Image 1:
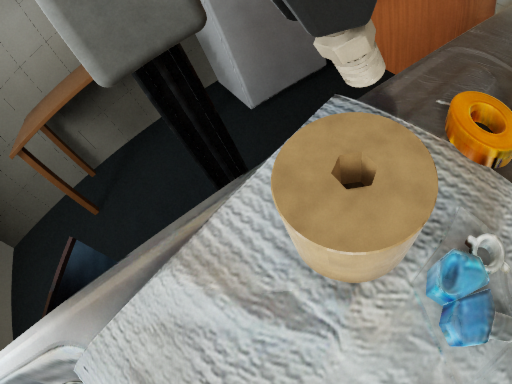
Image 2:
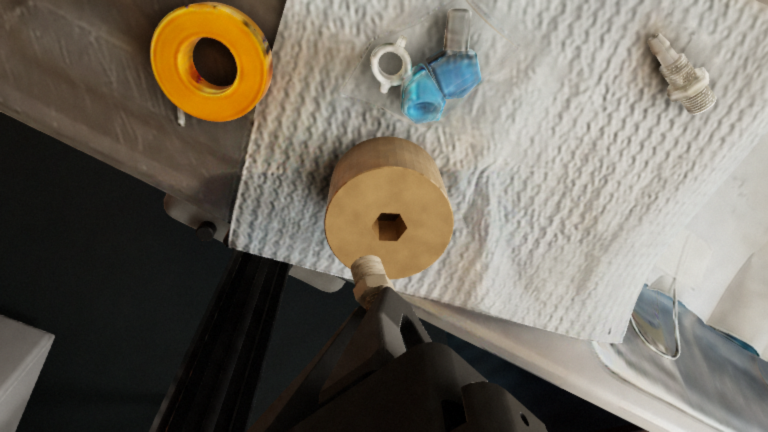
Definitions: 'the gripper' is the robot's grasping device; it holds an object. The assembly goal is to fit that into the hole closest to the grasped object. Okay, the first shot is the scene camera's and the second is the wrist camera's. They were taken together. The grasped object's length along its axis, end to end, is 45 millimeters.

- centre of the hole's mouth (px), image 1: (354, 169)
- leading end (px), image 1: (364, 71)
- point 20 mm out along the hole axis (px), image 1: (354, 130)
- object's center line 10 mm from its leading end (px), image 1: (351, 47)
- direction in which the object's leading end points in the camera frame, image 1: [0.62, 0.35, 0.71]
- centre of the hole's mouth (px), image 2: (389, 227)
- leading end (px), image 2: (365, 264)
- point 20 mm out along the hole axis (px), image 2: (391, 249)
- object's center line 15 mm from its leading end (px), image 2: (375, 293)
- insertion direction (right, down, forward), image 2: [-0.03, -0.47, 0.88]
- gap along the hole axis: 33.9 mm
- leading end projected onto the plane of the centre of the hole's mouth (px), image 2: (365, 225)
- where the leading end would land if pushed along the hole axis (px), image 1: (364, 147)
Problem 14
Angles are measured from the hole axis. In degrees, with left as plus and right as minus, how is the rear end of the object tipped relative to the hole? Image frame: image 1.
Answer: +19°
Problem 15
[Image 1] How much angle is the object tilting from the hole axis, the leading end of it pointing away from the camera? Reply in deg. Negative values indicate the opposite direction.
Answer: 11
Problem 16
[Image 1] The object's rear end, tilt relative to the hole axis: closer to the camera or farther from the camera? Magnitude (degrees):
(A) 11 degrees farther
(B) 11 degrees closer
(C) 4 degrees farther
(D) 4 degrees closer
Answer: B
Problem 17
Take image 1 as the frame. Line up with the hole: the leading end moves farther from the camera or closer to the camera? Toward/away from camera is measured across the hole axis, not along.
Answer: closer
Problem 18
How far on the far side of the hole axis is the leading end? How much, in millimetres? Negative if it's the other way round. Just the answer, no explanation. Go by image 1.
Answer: 10.8
